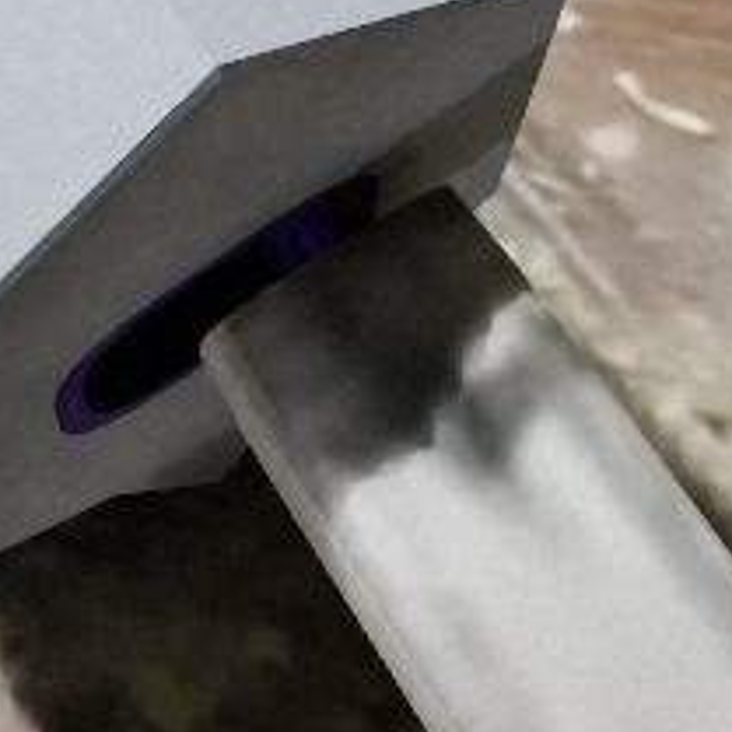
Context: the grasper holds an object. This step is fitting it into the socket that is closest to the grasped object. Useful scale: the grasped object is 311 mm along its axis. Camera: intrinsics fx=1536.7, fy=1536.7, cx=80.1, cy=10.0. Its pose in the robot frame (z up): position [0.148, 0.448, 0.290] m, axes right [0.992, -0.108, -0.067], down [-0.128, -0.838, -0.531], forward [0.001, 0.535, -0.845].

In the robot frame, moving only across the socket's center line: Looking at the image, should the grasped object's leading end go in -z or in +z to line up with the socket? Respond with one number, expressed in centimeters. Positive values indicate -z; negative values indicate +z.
0.22
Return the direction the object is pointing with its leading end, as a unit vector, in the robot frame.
[-0.42, 0.90, 0.15]
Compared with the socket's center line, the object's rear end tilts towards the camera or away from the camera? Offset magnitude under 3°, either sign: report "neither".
away
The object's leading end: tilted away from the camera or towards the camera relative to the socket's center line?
towards
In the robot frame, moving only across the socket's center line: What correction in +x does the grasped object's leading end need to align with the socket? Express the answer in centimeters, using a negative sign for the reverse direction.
-0.75
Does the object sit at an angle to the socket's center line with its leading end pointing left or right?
right
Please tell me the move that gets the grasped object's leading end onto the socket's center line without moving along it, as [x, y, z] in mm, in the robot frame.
[-7.5, -3.9, -2.2]
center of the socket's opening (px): (222, 306)
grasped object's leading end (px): (319, 263)
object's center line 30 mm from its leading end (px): (541, 585)
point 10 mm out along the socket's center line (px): (294, 401)
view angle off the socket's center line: 73.4°
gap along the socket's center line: 0.23 cm
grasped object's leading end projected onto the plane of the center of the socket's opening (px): (302, 243)
